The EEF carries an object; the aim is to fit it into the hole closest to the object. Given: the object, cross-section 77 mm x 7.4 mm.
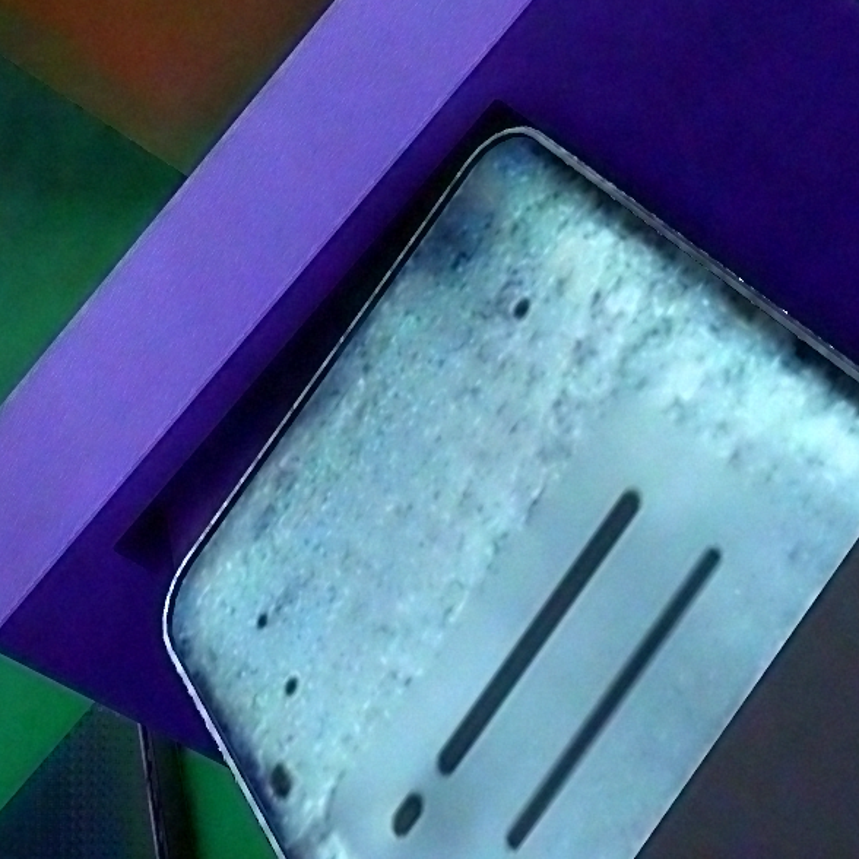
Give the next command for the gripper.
Tilt the object's tail end 14 deg left, pivoting on its leading end. Shift the object 1.2 mm left and 2.3 mm to the far side. Then push it straight in.
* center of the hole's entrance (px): (328, 348)
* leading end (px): (345, 370)
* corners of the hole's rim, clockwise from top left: (496, 97), (554, 138), (171, 582), (110, 549)
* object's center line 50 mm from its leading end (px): (544, 604)
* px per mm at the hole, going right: 7.7
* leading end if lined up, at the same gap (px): (341, 387)
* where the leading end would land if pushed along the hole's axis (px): (332, 331)
